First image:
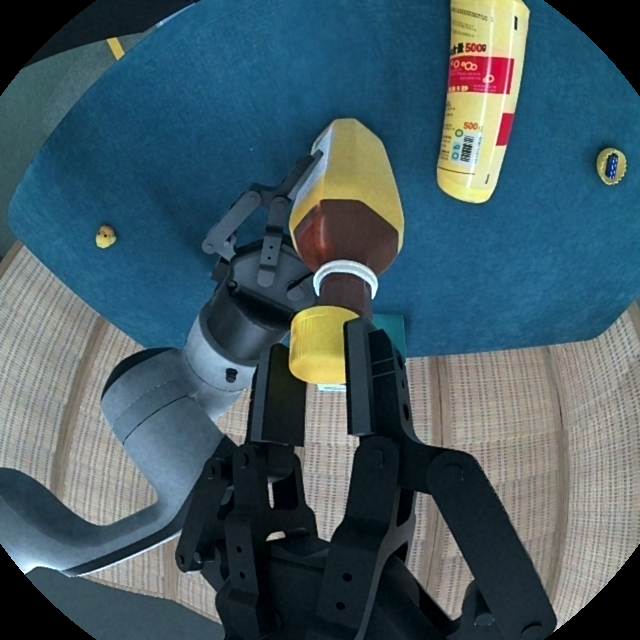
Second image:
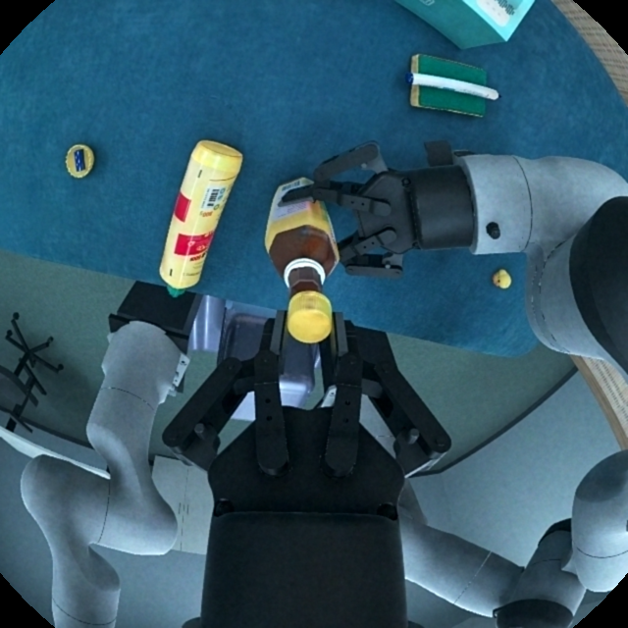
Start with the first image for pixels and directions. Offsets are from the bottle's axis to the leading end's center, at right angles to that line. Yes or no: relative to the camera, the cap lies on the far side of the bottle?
No
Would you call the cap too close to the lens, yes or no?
Yes
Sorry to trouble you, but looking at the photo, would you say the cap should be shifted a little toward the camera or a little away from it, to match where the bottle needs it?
away
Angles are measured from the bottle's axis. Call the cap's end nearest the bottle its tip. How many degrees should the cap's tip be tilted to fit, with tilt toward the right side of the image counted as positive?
5°
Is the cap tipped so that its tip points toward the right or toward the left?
Its tip points toward the left.
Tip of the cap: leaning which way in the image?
Left
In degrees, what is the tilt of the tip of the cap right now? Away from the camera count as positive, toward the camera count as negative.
+2°
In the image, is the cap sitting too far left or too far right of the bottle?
Left
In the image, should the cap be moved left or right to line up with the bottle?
Right
